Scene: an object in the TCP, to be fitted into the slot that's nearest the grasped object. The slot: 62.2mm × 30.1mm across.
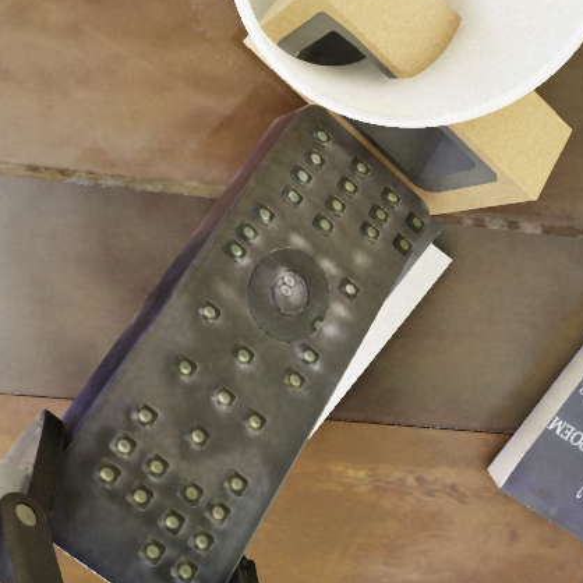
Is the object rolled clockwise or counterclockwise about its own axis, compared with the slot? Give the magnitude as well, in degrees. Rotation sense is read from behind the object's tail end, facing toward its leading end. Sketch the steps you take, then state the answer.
Across its leading end, its midline runs from (298, 107) to (410, 209)
Matched to the slot, that would run from (298, 108) to (411, 209)
So it's rolled about 1° clockwise
Final answer: 1 degree clockwise
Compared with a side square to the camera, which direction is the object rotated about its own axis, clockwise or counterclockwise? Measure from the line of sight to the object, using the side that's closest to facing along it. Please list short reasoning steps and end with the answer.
Across its leading end, its midline runs from (298, 107) to (410, 209)
Square to the camera, that would run from (288, 118) to (426, 203)
So it's rolled about 23° clockwise
Final answer: clockwise
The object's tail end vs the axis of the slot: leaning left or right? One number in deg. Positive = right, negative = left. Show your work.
Leading end at (355, 159)
50 mm back along its center line: (278, 281)
If it were straight, that would be at (276, 279)
The difference has a component of 2.8 px right
At about 3.29 px/mm, that's 2.8 / 3.29 = 0.9 mm
Its tail end leans asin(0.9 / 50) = 1° that way, so its leading end points left
Final answer: 1
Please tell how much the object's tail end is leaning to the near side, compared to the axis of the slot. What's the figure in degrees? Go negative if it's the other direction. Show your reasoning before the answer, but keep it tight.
Leading end at (355, 159)
50 mm back along its center line: (278, 281)
If it were straight, that would be at (276, 279)
The difference has a component of 0.5 px to the far side
At about 0.92 px/mm, that's 0.5 / 0.92 = 0.5 mm
Its tail end leans asin(0.5 / 50) = 1° that way, so its leading end points to the near side
Final answer: -1
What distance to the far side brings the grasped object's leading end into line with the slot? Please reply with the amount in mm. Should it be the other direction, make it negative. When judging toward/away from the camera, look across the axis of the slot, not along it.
-19.0
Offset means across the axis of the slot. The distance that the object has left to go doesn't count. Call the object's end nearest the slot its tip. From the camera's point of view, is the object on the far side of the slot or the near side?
The far side
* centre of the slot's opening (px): (380, 110)
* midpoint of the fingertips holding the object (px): (128, 499)
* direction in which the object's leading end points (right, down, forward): [0.56, -0.74, 0.38]
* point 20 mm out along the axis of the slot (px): (349, 157)
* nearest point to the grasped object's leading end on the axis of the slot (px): (366, 132)
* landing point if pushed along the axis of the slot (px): (369, 139)
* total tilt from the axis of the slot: 1 degree
